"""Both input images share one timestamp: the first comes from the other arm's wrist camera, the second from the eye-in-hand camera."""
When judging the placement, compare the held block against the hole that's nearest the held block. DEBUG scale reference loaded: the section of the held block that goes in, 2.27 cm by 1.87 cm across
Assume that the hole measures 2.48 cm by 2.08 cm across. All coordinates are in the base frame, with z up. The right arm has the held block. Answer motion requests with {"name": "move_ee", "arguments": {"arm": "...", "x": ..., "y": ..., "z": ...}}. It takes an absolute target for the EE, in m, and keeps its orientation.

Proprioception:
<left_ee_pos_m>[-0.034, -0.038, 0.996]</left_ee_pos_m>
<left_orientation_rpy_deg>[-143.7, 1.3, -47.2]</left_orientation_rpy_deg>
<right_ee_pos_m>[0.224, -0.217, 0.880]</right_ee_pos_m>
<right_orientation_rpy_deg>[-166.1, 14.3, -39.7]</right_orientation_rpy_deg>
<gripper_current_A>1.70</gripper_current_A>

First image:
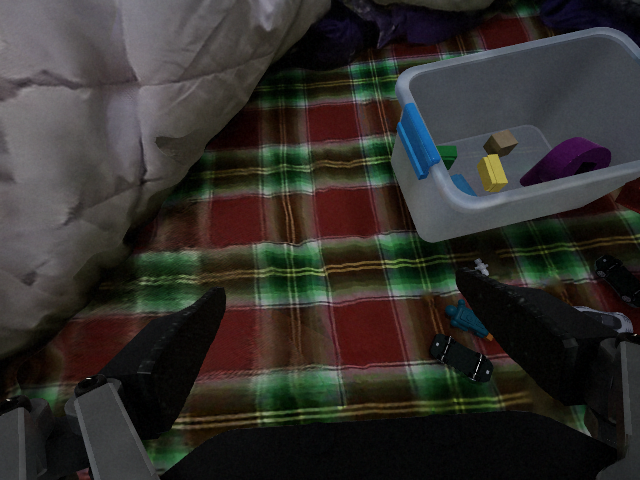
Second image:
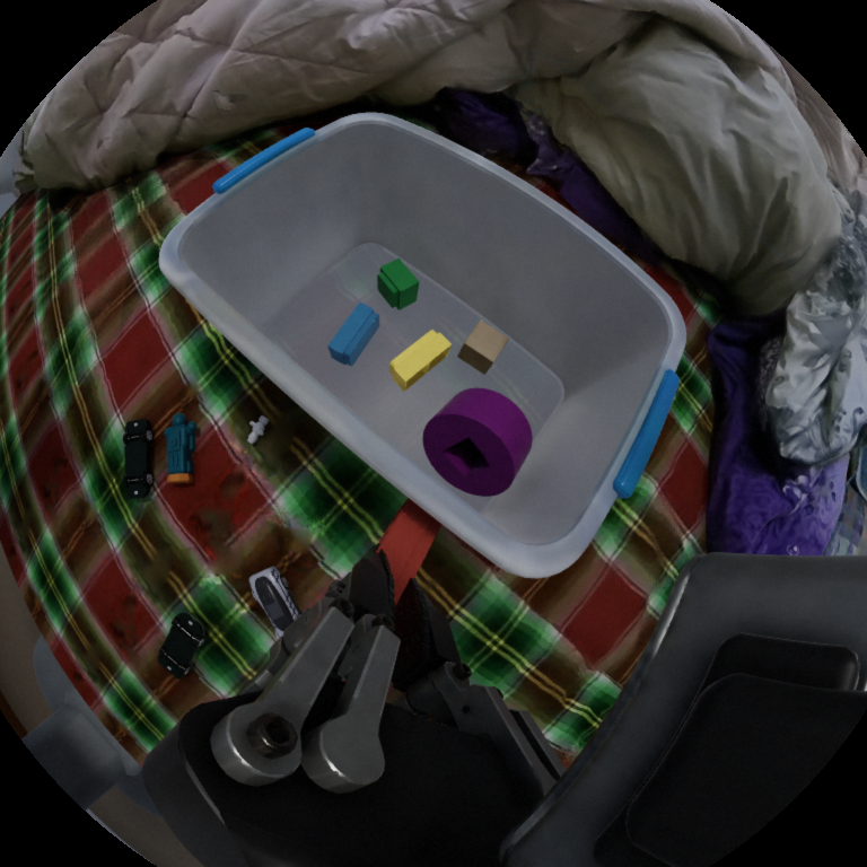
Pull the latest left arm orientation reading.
[-143.7, 1.3, -47.2]
